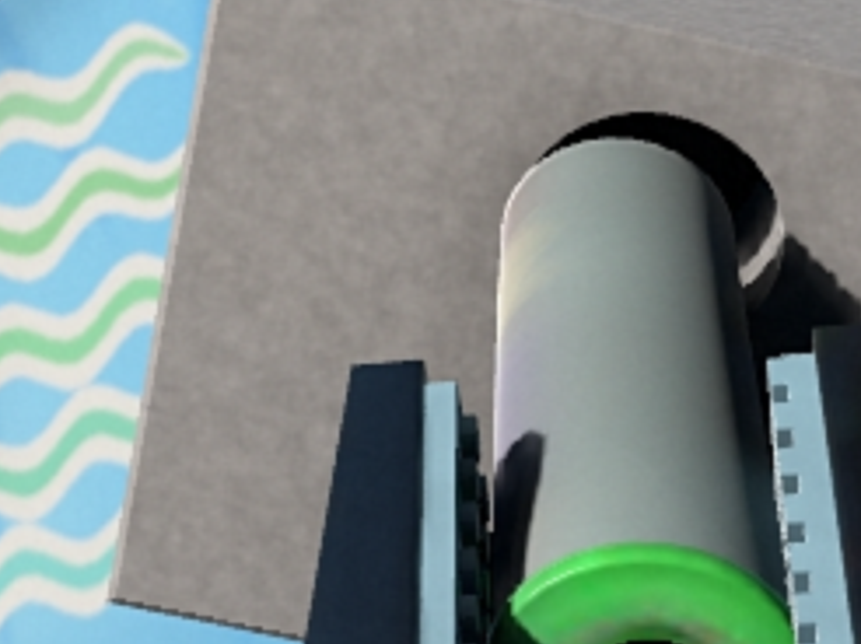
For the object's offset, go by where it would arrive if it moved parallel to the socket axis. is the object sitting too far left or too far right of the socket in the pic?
too far left
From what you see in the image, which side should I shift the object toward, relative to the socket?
The right
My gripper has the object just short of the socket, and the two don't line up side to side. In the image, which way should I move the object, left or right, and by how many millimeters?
Right, 2.6 mm
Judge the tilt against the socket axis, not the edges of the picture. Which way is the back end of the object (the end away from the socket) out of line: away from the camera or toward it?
Away from the camera
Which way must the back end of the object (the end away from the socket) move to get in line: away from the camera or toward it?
Toward it
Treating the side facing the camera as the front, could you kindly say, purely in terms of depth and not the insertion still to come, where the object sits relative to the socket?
In front of it
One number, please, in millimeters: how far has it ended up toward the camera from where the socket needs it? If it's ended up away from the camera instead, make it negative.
+1.6 mm
